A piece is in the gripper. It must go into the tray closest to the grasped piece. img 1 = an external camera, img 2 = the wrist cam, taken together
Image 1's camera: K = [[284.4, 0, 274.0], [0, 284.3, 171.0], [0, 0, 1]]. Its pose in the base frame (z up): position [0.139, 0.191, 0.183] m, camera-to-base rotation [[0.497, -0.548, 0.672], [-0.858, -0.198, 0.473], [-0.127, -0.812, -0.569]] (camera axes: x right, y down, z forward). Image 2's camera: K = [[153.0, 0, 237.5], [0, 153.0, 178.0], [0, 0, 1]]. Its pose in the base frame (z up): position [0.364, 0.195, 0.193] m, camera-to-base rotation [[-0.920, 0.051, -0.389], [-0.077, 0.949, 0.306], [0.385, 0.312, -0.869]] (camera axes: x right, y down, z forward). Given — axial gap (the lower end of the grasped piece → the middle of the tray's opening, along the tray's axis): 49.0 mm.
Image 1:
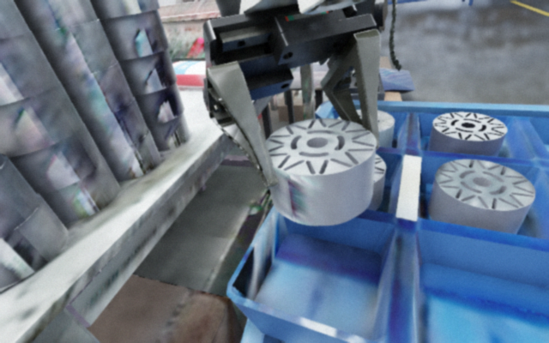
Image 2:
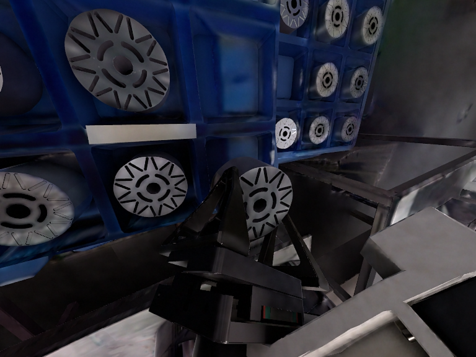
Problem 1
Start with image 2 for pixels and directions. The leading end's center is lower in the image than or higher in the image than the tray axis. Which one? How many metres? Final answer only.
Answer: 0.0038 m lower

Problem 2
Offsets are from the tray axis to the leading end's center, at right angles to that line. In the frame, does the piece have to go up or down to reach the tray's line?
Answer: It has to go up in the frame.

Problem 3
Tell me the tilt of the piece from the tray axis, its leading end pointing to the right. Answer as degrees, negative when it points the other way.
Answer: 0
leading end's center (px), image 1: (320, 189)
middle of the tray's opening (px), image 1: (318, 256)
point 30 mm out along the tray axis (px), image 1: (316, 229)
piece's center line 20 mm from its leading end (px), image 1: (318, 167)
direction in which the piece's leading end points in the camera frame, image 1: [0.14, 0.81, 0.56]
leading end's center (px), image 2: (241, 188)
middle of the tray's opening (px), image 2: (242, 171)
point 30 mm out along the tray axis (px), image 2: (251, 177)
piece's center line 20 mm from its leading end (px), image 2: (249, 196)
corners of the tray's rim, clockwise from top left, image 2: (203, 136), (272, 130), (270, 196), (212, 211)
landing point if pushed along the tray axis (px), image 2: (227, 175)
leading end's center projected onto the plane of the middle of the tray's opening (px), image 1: (322, 234)

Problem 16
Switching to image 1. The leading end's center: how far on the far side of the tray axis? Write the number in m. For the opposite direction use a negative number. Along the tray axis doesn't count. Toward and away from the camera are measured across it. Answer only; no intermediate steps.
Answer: 0.0224

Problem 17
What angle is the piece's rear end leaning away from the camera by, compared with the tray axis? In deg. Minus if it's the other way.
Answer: 0
